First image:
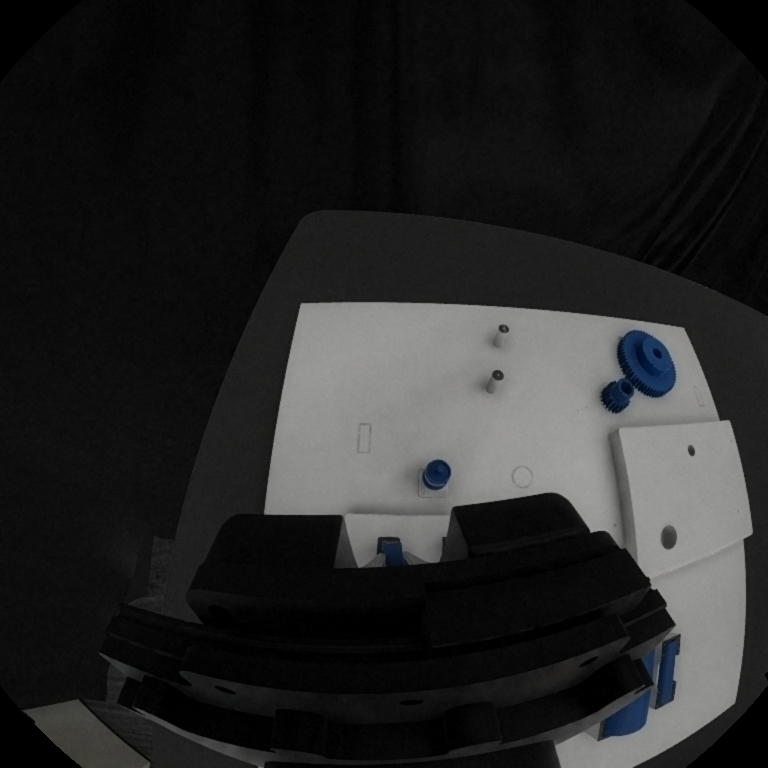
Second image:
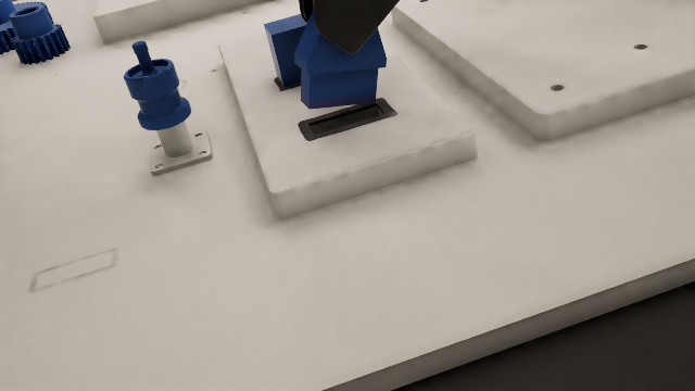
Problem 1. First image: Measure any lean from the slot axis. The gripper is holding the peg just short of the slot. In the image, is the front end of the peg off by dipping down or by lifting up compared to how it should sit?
up
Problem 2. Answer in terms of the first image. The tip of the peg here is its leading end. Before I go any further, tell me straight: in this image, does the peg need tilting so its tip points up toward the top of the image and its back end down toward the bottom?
No
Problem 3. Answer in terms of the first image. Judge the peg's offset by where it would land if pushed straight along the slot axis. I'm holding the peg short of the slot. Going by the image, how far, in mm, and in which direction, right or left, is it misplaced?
3 mm, right
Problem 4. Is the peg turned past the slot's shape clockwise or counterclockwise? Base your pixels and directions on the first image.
counterclockwise
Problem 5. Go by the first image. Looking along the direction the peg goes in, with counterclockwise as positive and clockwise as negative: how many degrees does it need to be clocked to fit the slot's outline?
-8°
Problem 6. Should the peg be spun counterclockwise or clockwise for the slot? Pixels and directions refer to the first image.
Clockwise
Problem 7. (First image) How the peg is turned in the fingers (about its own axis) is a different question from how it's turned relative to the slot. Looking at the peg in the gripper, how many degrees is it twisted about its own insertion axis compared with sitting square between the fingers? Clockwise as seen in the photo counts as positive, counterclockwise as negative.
-3°
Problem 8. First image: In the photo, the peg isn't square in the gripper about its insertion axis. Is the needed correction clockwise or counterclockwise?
Clockwise
